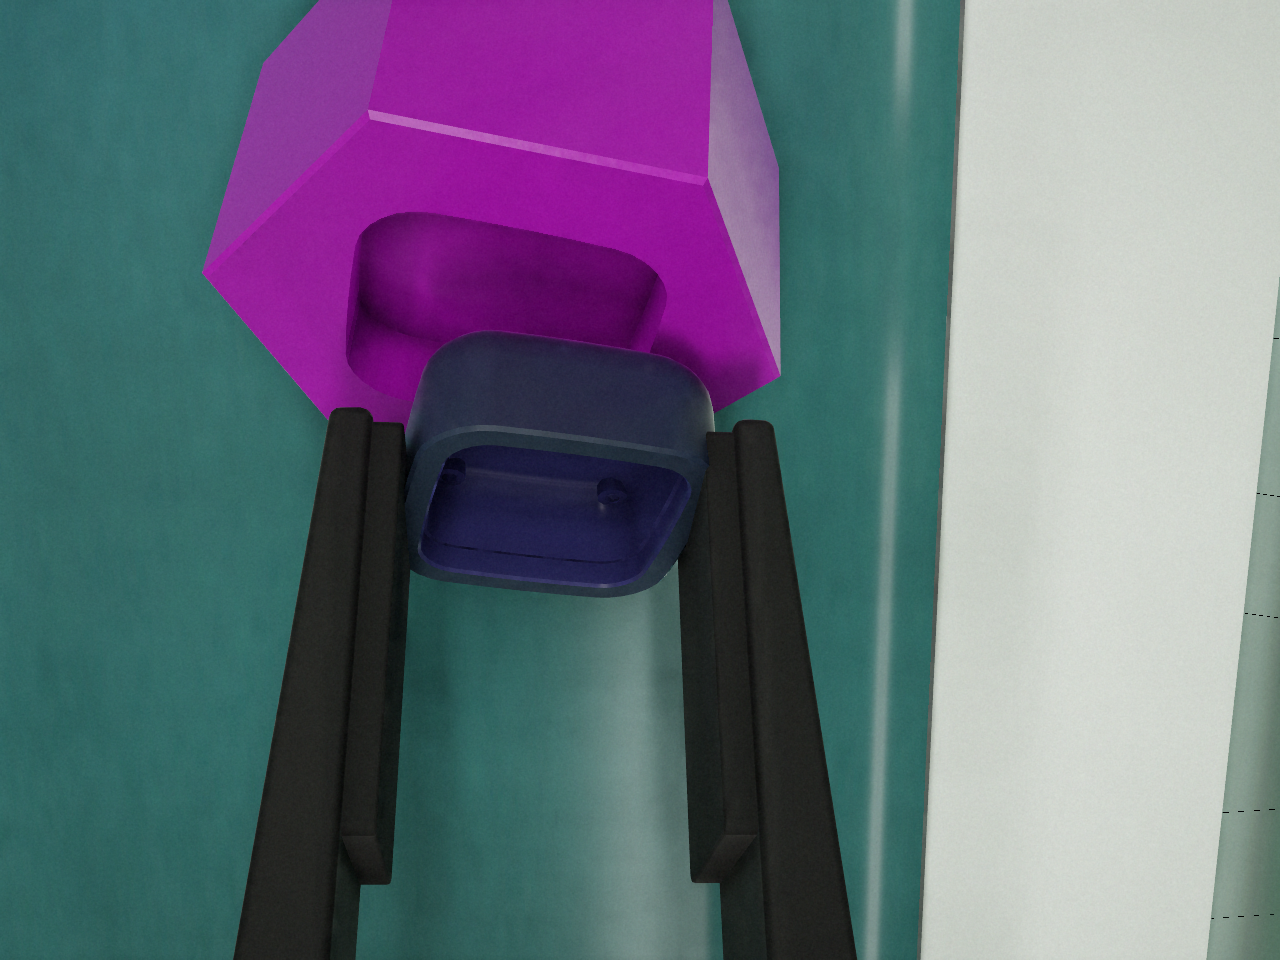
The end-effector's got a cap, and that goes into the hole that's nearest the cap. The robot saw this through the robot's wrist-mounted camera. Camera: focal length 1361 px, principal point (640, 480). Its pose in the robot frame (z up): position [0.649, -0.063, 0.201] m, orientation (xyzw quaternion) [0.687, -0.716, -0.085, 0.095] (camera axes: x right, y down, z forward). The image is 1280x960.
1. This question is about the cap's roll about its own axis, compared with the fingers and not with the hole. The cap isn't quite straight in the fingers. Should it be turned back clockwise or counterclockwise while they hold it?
It should be turned back counterclockwise, 10 degrees.
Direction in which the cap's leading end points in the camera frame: [-0.03, -0.84, 0.54]
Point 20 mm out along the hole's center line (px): (479, 488)
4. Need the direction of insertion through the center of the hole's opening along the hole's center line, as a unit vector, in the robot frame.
[0.68, -0.09, -0.73]
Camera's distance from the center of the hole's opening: 14.7 cm
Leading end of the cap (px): (551, 404)
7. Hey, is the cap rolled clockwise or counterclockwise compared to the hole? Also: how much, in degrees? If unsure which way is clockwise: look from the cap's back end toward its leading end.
3 degrees clockwise
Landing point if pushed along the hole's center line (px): (553, 383)
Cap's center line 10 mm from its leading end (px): (550, 480)
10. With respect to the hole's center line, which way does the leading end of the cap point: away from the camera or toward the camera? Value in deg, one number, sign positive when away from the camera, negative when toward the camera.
+1
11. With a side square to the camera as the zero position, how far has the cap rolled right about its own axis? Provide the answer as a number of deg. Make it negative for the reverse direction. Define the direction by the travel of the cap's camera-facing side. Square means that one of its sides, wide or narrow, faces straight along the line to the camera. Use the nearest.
+12
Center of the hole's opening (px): (500, 330)
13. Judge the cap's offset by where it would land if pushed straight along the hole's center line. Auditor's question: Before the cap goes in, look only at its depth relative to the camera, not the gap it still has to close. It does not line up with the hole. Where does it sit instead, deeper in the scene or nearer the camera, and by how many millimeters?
Deeper in the scene, 8.4 mm
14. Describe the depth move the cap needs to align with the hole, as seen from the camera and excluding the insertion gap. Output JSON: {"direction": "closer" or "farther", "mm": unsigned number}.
{"direction": "closer", "mm": 8.4}
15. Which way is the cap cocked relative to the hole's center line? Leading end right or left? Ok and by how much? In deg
5 degrees left
